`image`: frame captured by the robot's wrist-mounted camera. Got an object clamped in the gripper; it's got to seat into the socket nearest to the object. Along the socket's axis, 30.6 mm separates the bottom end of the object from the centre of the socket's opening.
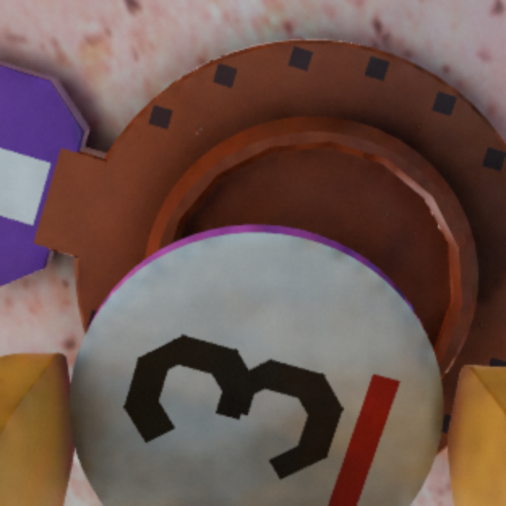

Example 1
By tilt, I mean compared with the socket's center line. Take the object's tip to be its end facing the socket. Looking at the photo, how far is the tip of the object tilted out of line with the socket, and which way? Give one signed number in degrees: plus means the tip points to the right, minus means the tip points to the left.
2°
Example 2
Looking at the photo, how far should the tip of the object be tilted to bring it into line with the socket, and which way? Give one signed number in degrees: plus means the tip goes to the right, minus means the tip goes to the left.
-2°
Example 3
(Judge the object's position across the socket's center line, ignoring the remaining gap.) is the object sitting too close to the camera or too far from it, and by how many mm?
too far from the camera, 1.3 mm
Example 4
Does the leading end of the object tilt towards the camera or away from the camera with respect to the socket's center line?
towards
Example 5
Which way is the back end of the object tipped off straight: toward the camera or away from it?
The back end is tipped away from the camera.
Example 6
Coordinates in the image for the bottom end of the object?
(256, 397)
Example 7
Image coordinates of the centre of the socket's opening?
(313, 289)
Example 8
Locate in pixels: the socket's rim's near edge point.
(296, 145)
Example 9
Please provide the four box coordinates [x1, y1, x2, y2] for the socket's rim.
[167, 146, 457, 429]
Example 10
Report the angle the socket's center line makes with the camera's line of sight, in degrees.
18°
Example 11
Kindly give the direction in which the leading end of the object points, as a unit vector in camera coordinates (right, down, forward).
[0.01, -0.18, 0.98]
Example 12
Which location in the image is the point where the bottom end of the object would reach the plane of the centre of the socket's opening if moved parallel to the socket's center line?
(254, 305)
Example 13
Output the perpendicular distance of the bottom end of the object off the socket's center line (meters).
0.0088 m
